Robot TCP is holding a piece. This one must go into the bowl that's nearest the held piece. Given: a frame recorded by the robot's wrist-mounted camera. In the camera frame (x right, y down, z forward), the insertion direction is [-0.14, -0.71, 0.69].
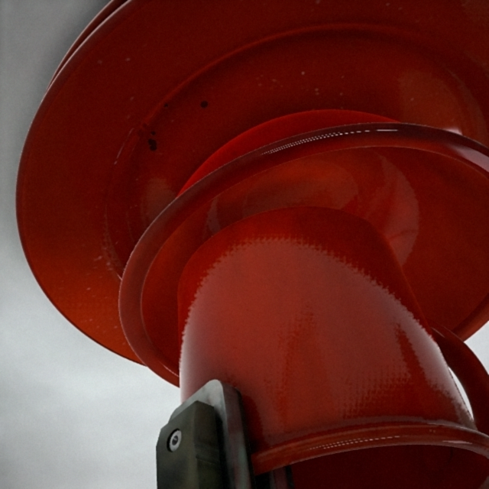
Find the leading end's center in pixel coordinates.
(285, 281)
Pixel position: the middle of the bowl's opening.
(330, 301)
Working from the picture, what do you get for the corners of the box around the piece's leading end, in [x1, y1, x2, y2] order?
[179, 203, 389, 342]
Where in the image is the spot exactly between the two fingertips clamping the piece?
(216, 405)
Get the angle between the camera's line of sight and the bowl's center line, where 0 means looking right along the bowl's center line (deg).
54.2°
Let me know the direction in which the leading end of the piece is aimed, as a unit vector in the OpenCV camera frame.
[-0.13, -0.72, 0.68]
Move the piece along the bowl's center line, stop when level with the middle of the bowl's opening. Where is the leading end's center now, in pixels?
(283, 273)
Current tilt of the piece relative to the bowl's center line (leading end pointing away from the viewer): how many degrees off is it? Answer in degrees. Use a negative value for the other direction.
-0.5
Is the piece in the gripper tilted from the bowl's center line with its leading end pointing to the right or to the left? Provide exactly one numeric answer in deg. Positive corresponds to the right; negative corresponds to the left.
0.9
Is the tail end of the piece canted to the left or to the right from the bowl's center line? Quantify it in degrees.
left, 0.9°
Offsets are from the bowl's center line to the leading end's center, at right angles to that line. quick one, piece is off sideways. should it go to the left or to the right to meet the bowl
to the right
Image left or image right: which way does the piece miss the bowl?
Image left
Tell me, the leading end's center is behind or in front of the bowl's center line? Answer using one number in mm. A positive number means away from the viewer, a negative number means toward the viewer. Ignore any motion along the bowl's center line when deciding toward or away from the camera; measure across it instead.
-25.2
